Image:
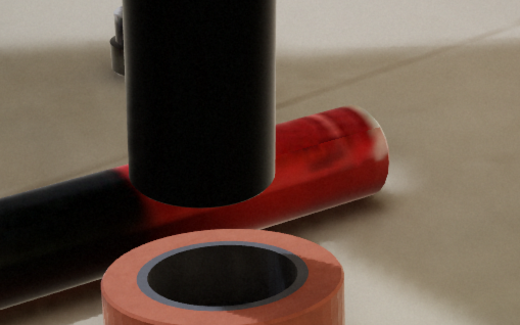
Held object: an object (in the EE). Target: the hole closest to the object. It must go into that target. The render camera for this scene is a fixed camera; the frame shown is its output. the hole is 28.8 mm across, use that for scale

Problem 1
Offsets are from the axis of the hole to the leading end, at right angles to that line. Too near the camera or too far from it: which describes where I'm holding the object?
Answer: Too far from it.
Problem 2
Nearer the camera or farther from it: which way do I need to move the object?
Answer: Nearer the camera.
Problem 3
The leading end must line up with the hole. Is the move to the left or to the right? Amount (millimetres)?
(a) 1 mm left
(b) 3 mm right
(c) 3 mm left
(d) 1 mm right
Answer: b
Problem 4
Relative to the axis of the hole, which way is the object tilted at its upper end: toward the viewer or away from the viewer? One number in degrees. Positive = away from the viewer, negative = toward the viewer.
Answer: -6
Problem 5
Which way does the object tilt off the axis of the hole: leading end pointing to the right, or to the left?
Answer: Left
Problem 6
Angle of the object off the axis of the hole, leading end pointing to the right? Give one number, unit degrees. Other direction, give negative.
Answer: -2
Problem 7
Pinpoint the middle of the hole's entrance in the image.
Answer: x=222, y=274
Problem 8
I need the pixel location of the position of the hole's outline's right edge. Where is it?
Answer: x=297, y=270
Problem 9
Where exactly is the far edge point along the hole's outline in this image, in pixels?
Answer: x=220, y=245
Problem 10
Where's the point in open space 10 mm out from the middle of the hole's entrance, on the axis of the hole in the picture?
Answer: x=220, y=226
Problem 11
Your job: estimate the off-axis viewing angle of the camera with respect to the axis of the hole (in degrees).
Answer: 66°
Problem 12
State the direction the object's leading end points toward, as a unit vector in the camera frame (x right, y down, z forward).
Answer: [-0.01, 0.88, 0.48]
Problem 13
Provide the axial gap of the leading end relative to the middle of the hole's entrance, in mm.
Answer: 20 mm
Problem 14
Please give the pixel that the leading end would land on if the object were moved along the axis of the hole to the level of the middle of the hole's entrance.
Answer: x=207, y=269
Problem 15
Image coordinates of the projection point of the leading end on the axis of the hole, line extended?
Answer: x=217, y=179
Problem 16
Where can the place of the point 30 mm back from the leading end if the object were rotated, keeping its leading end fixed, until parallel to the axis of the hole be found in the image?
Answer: x=193, y=21
